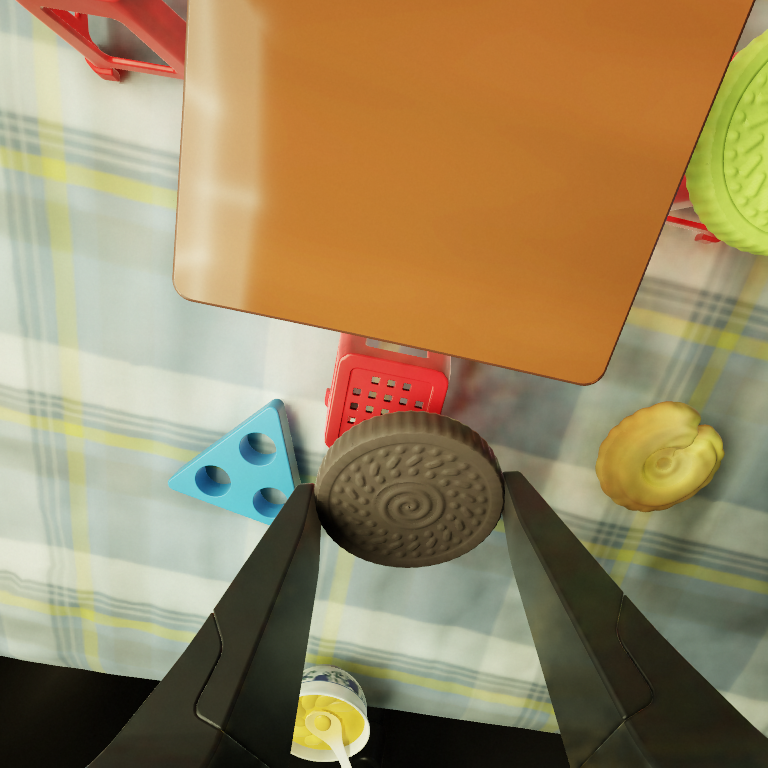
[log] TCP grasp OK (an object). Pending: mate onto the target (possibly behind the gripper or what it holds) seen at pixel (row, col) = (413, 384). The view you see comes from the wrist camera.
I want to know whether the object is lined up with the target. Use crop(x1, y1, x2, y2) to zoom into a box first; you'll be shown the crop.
crop(230, 250, 630, 650)
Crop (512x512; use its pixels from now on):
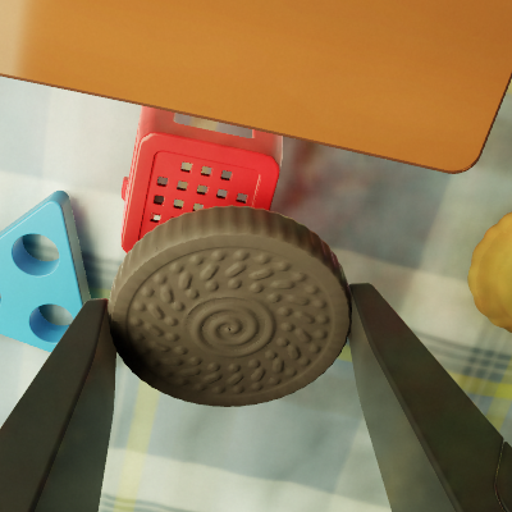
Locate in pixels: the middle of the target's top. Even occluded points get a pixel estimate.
[198, 209]
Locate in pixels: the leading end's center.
[228, 298]
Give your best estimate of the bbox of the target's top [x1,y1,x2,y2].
[116, 126, 286, 284]
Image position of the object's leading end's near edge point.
[231, 201]
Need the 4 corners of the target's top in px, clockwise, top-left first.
[139, 126], [286, 157], [251, 284], [116, 257]
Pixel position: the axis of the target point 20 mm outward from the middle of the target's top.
[194, 256]
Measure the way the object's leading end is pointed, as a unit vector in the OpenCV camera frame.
[0.02, -0.50, 0.87]
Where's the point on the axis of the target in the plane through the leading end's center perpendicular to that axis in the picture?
[197, 222]
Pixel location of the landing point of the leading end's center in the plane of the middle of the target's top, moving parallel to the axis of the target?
[227, 281]
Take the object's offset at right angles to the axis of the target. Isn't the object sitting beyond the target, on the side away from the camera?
Yes
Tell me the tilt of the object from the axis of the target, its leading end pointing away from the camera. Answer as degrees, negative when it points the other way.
-11
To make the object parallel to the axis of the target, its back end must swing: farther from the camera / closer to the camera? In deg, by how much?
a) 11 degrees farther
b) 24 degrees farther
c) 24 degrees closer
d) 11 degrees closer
d
